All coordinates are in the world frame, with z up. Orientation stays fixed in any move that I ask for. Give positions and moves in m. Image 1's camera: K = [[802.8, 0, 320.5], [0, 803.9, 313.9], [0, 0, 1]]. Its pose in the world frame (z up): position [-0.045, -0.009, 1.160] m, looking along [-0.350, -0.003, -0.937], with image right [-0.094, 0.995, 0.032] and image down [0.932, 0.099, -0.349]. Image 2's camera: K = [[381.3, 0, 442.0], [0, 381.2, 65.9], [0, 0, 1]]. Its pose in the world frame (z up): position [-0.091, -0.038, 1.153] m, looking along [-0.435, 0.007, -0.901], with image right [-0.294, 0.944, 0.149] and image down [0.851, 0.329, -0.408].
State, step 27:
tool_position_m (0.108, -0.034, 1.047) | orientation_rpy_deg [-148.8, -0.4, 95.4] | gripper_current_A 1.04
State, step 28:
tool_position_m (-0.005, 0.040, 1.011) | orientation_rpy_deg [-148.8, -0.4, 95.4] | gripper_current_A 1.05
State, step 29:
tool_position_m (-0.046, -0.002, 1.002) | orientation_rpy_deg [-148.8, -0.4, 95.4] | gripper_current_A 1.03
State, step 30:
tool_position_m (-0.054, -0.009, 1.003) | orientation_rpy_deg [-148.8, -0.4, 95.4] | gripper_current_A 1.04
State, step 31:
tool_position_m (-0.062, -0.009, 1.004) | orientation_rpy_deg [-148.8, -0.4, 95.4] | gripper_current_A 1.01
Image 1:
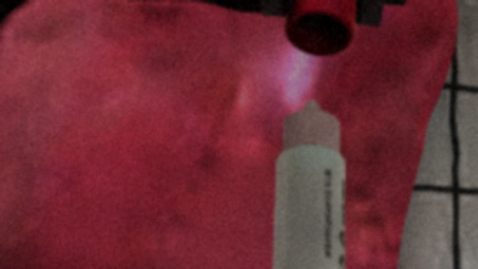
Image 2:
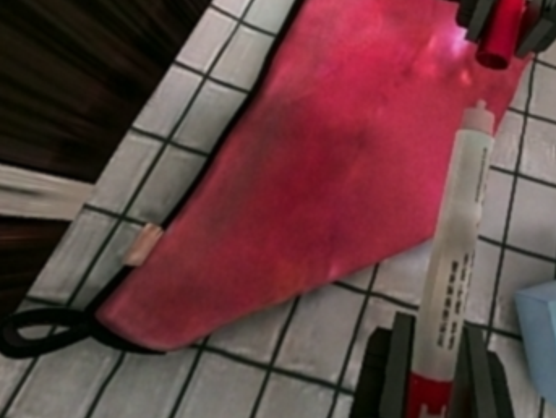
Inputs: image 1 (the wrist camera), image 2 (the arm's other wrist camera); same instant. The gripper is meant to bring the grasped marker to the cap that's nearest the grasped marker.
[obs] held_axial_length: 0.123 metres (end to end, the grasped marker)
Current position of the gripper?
(-0.062, -0.009, 1.004)
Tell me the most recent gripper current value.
1.01 A
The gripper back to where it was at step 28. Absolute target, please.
(-0.005, 0.040, 1.011)
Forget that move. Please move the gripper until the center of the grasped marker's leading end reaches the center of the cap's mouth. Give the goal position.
(-0.081, -0.009, 1.003)
